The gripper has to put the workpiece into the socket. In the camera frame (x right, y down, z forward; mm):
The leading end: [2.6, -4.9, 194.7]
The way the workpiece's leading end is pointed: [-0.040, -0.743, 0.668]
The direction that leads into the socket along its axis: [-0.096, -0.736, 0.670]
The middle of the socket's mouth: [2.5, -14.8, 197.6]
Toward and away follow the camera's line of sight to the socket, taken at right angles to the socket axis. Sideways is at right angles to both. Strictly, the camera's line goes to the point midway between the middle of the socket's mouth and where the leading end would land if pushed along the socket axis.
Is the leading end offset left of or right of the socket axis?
Left
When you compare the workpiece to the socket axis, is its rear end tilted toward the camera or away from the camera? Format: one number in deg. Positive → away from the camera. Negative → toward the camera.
0
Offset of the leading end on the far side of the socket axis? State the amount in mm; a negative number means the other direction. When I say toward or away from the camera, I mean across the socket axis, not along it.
4.4
